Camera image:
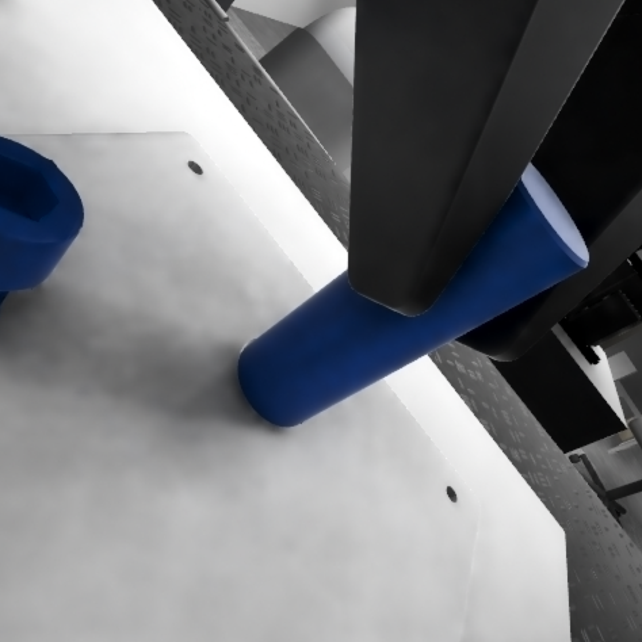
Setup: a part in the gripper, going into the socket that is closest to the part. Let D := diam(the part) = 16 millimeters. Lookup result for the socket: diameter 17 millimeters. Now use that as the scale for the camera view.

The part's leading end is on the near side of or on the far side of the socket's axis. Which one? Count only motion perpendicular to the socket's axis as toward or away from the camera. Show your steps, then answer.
Leading end at [274, 383], socket at [278, 380]
Gap along the axis ≈ 1.6 mm
Pushed straight in, it lands at [268, 388]
Its miss has a component of 12.6 px to the near side
Scale that way ≈ 3.53 px/mm
Offset = 12.6 / 3.53 = 3.6 mm
Answer: Near side
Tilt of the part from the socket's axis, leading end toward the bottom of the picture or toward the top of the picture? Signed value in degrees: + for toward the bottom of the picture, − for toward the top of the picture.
-2
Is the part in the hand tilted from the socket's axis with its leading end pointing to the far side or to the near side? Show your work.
If it were straight, the part would be seen about 52° from end-on
It's seen about 48° from end-on
Its rear end leans 52 - 48 = 4° to the near side, so its leading end points to the far side
Answer: Far side
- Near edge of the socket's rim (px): [252, 398]
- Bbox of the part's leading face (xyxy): [235, 342, 309, 428]
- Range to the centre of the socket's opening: 9.0 cm
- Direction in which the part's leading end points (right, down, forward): [-0.65, 0.45, 0.61]
